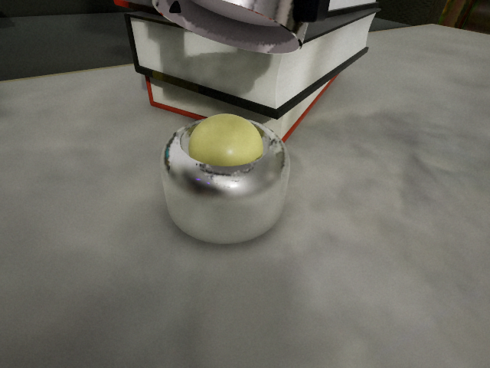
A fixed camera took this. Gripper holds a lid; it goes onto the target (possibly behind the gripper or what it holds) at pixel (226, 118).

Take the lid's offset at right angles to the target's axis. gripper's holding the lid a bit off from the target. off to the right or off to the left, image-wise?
to the right
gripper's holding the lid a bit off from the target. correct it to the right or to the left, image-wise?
to the left
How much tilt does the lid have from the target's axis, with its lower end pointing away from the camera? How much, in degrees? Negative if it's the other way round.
-24
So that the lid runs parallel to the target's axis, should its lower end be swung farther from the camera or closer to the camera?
farther
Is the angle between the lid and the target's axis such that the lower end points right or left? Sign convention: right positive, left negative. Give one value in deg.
-13
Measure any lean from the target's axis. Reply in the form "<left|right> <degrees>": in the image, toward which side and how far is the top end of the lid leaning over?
right 13
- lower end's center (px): [229, 29]
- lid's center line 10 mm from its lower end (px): [235, 3]
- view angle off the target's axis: 63°
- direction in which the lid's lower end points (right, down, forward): [-0.24, 0.94, 0.26]
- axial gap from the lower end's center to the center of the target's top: 42 mm
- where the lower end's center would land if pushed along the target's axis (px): [229, 119]
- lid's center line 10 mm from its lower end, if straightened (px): [229, 1]
